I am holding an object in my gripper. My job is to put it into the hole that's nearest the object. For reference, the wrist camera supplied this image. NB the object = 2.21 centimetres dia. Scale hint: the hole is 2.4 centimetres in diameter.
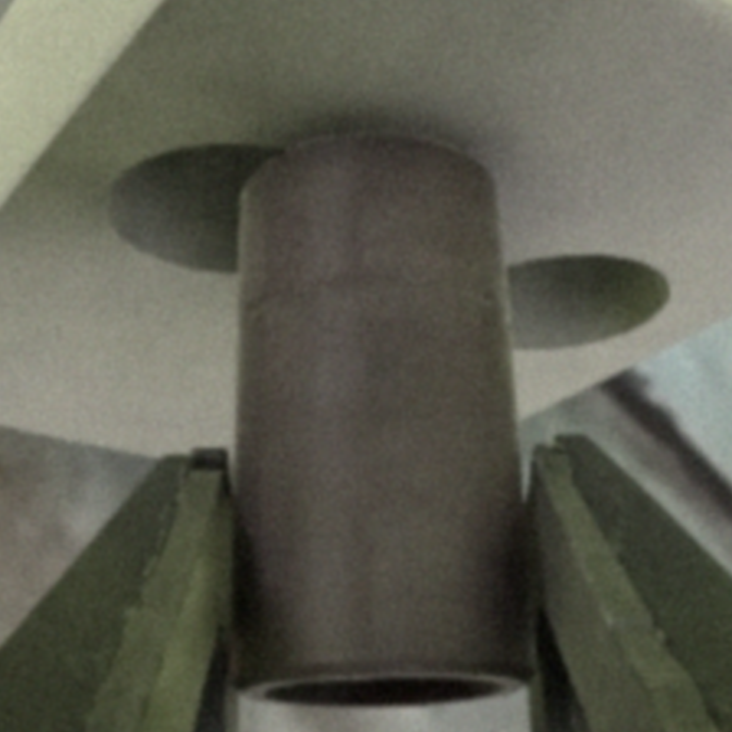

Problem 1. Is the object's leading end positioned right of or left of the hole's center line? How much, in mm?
right, 12 mm
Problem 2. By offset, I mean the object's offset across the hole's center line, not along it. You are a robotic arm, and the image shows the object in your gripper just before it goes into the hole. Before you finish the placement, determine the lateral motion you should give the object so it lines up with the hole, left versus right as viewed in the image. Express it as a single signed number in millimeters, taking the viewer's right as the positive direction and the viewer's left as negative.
-12 mm
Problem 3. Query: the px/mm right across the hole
11.0
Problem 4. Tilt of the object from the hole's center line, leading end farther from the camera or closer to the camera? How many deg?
0°
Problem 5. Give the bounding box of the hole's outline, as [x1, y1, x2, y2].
[103, 143, 369, 274]
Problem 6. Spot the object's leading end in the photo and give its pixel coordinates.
(369, 194)
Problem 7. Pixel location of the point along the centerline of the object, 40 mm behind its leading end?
(382, 662)
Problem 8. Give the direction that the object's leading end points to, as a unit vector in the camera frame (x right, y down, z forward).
[-0.02, -0.82, 0.58]
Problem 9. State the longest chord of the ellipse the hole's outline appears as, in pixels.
265 px
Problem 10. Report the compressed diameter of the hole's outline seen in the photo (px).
130 px
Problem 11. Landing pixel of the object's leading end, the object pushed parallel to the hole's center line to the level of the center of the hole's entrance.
(369, 182)
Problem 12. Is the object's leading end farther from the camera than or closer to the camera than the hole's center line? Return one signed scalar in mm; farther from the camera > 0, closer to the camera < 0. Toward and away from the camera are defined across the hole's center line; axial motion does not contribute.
-6
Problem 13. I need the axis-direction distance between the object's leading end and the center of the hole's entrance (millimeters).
1 mm
